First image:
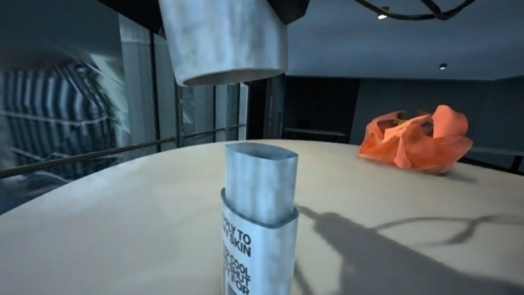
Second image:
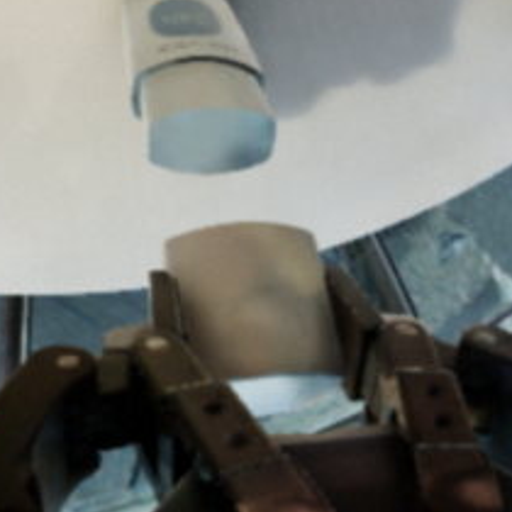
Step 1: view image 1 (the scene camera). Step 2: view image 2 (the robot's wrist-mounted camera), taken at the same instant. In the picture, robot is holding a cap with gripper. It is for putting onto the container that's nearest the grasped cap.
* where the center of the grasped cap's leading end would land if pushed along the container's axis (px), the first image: (226, 156)
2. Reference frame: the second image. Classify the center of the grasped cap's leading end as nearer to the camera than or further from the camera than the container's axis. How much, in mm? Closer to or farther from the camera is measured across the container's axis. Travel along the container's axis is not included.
further, 20.2 mm
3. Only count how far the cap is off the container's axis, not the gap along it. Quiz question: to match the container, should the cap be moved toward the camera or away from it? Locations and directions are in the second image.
Toward it
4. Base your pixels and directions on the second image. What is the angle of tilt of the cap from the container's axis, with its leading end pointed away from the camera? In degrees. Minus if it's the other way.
-8
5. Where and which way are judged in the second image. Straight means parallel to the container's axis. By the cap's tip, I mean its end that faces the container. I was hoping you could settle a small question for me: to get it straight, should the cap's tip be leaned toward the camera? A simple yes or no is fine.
No
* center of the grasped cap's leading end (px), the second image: (237, 252)
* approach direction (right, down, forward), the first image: [-0.04, 0.98, 0.21]
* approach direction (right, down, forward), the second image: [-0.05, -0.69, 0.73]
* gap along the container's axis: 27.4 mm
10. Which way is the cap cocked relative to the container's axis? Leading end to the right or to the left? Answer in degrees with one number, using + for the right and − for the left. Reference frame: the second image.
4
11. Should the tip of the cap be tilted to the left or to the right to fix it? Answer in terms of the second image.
The tip should be tilted to the left.
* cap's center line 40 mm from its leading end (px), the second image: (257, 379)
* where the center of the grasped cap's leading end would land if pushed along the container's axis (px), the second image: (222, 191)
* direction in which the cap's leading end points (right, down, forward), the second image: [-0.03, -0.79, 0.61]
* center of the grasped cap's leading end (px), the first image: (226, 80)
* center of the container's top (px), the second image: (212, 142)
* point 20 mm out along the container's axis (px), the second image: (224, 185)
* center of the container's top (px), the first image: (257, 148)
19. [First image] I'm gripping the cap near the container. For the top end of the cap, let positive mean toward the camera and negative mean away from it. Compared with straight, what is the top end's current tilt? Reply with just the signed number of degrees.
4
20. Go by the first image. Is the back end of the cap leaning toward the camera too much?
Yes
